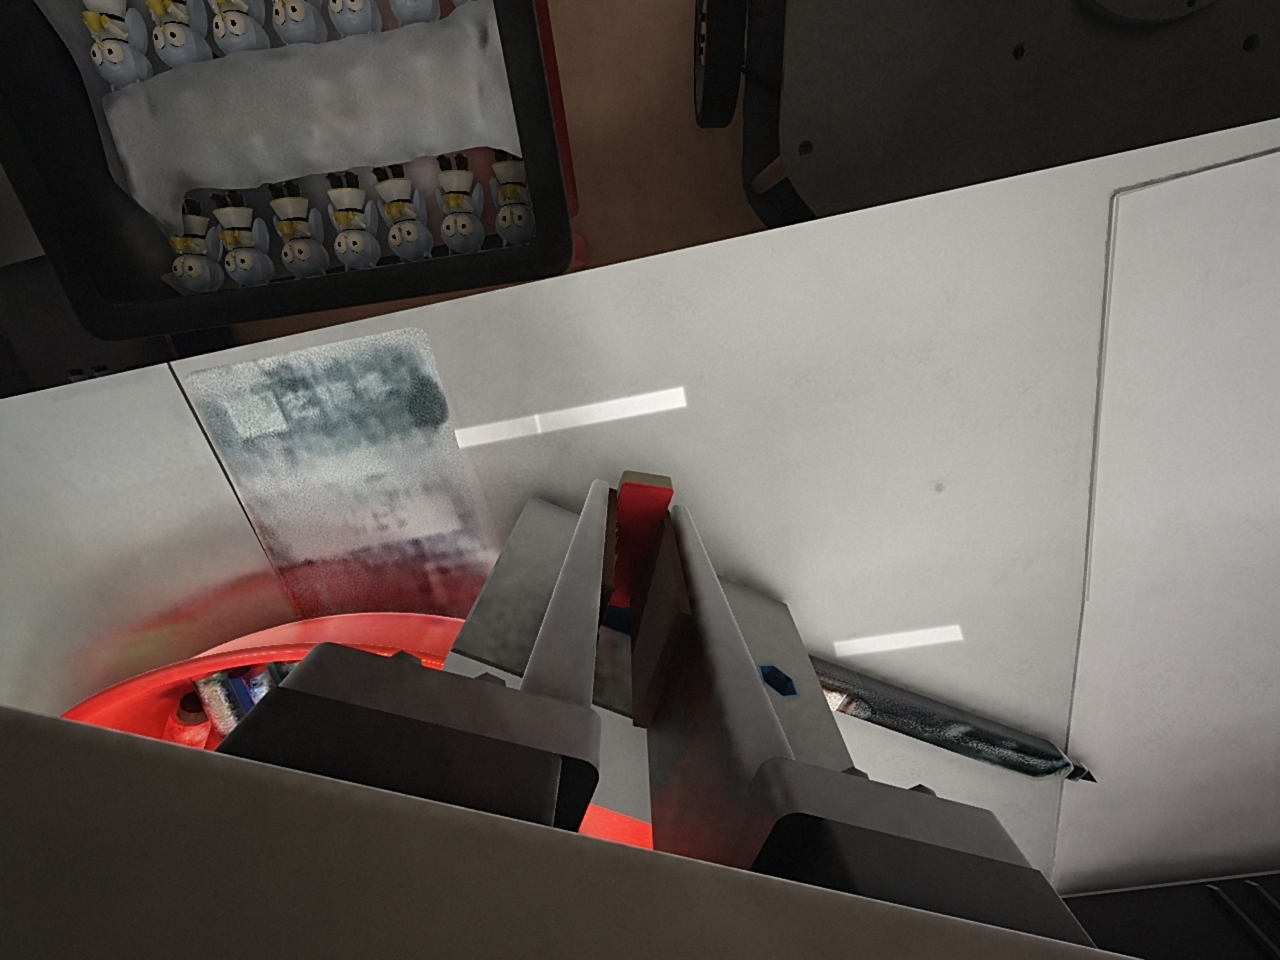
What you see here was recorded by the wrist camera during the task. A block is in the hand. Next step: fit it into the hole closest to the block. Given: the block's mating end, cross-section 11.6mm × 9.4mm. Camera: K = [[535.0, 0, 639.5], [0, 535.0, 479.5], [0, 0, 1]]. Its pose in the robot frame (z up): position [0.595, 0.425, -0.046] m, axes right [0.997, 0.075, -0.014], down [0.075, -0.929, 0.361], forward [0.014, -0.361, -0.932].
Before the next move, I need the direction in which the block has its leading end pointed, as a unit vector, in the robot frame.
[-0.24, -0.97, 0.02]
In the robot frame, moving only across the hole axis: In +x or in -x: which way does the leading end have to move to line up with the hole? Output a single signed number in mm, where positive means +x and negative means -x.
3.9
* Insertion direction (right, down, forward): [-0.43, 0.84, 0.33]
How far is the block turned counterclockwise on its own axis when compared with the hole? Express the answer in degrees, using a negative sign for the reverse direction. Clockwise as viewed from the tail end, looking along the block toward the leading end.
1
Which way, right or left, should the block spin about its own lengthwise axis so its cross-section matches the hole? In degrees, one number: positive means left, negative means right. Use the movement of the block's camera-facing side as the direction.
1
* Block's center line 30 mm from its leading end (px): (642, 491)
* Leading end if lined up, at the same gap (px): (619, 607)
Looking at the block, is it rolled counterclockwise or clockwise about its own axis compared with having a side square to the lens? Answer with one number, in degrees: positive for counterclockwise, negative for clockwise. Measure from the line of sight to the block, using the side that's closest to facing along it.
8
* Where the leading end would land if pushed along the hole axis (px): (601, 602)
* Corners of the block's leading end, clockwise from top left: (586, 580), (626, 591), (626, 611), (583, 600)
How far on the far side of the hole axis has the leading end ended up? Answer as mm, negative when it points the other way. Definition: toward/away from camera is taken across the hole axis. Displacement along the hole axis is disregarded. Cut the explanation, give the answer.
1.8
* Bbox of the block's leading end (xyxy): [583, 580, 626, 611]
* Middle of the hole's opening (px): (615, 615)
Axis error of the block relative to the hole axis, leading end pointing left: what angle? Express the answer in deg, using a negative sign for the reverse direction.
-7
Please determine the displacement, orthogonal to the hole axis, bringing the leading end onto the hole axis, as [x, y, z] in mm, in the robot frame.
[3.9, -1.5, 2.8]
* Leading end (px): (605, 595)
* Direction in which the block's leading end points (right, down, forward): [-0.31, 0.89, 0.32]
